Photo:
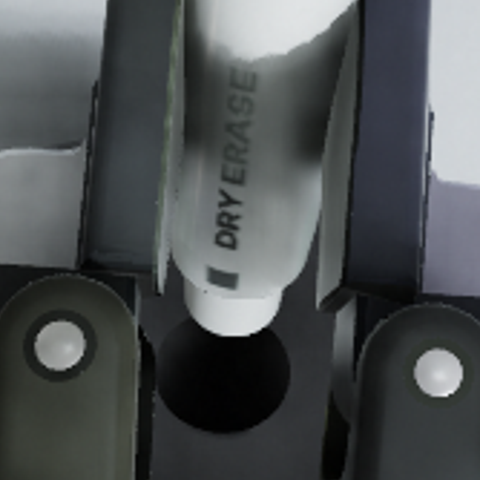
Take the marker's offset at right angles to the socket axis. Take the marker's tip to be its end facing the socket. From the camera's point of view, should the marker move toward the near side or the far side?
Toward the near side.
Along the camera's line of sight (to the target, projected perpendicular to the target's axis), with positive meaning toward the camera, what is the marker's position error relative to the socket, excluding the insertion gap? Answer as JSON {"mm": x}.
{"mm": -1.9}
